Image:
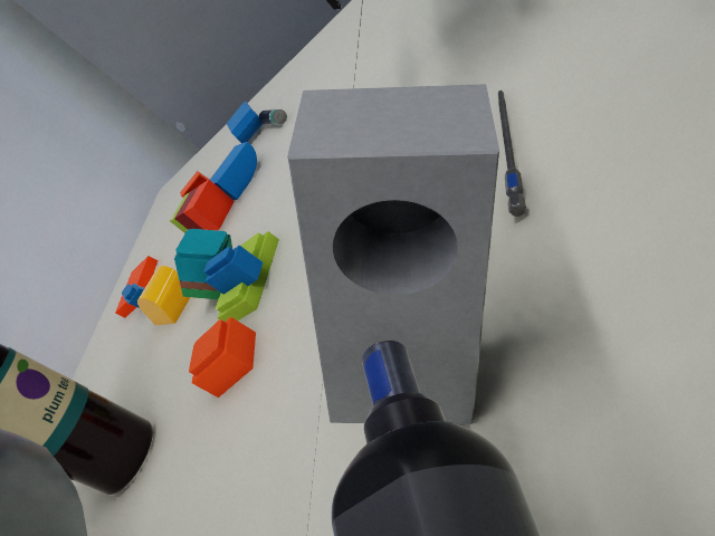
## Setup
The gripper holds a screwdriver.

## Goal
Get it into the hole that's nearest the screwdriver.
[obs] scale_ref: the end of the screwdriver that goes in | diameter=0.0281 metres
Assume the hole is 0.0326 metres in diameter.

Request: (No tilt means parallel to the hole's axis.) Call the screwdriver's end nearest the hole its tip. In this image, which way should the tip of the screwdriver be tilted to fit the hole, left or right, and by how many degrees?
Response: Right, 14 degrees

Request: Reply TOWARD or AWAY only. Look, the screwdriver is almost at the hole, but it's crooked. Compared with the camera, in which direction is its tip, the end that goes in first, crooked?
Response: TOWARD

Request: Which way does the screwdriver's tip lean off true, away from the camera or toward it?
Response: Toward

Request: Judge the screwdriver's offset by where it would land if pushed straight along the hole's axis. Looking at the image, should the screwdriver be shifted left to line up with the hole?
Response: No

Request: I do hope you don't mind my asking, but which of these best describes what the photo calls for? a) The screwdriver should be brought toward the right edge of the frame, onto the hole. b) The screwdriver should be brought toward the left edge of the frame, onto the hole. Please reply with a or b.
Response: a

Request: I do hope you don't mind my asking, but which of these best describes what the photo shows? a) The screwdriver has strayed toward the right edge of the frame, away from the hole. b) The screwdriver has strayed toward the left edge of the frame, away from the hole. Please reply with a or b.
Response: b
